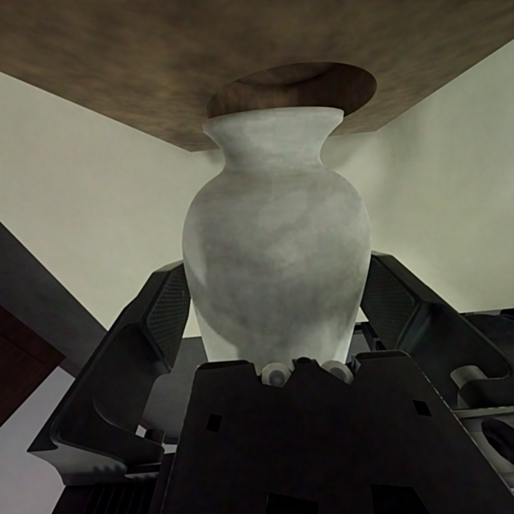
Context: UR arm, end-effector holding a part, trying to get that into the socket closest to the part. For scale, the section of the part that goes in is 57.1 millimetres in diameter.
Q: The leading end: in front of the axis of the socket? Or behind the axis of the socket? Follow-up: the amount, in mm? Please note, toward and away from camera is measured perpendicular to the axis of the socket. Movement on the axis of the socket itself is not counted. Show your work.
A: Leading end at (270, 120), socket at (286, 111)
Gap along the axis ≈ 6.3 mm
Pushed straight in, it lands at (269, 99)
Its miss has a component of 14.5 px toward the viewer
Scale that way ≈ 1.15 px/mm
Offset = 14.5 / 1.15 = 12.6 mm
Answer: 12.6 mm in front
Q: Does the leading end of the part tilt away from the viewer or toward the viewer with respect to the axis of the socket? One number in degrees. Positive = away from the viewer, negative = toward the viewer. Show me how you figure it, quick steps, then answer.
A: Leading end at (270, 120)
50 mm back along its center line: (273, 251)
If it were straight, that would be at (276, 259)
The difference has a component of 6.2 px away from the viewer
At about 0.69 px/mm, that's 6.2 / 0.69 = 9.0 mm
Its rear end leans asin(9.0 / 50) = 10° that way, so its leading end points toward the viewer
Answer: -10
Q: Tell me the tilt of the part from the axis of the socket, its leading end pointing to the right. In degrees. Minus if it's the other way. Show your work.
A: Leading end at (270, 120)
50 mm back along its center line: (273, 251)
If it were straight, that would be at (276, 259)
The difference has a component of 3.8 px to the left
At about 2.29 px/mm, that's 3.8 / 2.29 = 1.7 mm
Its rear end leans asin(1.7 / 50) = 2° that way, so its leading end points to the right
Answer: 2
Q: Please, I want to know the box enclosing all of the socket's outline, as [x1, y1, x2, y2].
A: [206, 61, 376, 134]
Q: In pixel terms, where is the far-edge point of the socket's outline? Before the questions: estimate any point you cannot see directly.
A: (284, 133)
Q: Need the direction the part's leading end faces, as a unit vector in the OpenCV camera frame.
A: [-0.06, -0.88, -0.47]
